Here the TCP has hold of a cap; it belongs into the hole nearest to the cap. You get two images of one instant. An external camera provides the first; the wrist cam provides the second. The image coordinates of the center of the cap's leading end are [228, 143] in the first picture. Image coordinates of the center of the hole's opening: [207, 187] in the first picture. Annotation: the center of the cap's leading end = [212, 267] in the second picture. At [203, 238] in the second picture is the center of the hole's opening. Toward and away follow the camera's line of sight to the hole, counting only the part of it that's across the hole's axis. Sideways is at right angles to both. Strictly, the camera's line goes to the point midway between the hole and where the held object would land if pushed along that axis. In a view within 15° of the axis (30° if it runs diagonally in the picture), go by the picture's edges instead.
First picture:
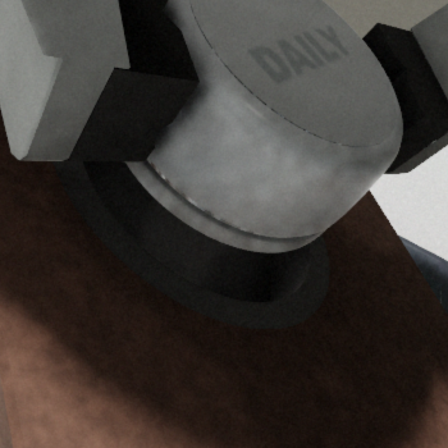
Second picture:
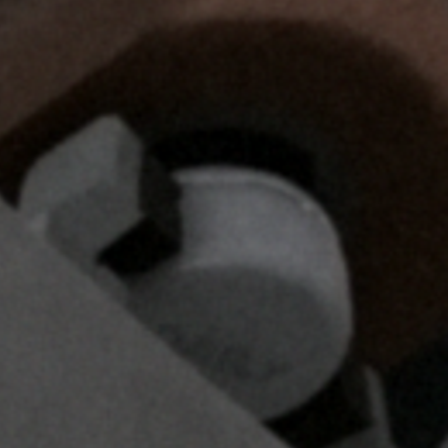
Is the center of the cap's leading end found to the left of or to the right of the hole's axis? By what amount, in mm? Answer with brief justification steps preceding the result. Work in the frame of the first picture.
Leading end at [228, 143], hole at [207, 187]
Gap along the axis ≈ 9.3 mm
Pushed straight in, it lands at [196, 183]
Its miss has a component of 11.6 px to the left
Scale that way ≈ 6.01 px/mm
Offset = 11.6 / 6.01 = 1.9 mm
So: left, 1.9 mm
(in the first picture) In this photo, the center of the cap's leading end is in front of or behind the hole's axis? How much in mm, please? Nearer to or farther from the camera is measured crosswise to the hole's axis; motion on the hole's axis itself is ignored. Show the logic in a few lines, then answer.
The first picture: leading end at [228, 143], hole at [207, 187]
The second picture: leading end at [212, 267], hole at [203, 238]
Let g be the gap along the axis, d the offset away from the first picture's camera, and s the offset to the right in the first picture
s ≈ -1.9 mm
In the first picture it looks 7.3 mm out along the axis: 0.86 g + 0.52 d + 0.01 s = 7.3
In the second picture it looks -0.2 mm across the axis (right is positive): 0.89 d - 0.46 s = -0.2
Solving: g = 9.2 mm, d = -1.2 mm
So: in front, 1.2 mm
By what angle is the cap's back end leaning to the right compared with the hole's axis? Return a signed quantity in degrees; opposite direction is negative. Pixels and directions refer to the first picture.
-1
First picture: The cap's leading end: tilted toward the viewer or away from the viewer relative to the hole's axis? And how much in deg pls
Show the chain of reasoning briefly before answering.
If it were straight, the cap would be seen about 64° from end-on
It's seen about 54° from end-on
Its back end leans 64 - 54 = 10° toward the viewer, so its leading end points away from the viewer
So: away, 10 degrees
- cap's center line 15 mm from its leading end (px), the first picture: [284, 69]
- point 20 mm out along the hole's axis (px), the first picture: [283, 96]
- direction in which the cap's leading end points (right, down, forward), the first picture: [-0.49, 0.47, 0.74]
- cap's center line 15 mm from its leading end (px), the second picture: [220, 333]
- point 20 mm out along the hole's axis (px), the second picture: [234, 324]
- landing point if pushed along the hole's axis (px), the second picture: [199, 229]
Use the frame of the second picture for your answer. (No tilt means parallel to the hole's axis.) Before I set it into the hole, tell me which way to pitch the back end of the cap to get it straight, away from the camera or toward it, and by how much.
Away from the camera by 6°
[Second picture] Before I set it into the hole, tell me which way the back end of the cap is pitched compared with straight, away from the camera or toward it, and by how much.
Toward the camera by 6°
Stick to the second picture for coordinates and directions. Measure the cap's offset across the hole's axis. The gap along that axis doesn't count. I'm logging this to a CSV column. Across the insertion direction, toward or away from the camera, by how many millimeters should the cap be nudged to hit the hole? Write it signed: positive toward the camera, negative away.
-2.3
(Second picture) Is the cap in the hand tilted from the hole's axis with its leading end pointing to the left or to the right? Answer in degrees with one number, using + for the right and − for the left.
8
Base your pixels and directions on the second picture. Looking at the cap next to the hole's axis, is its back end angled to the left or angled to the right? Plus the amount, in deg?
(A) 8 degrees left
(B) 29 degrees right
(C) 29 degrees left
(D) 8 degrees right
A
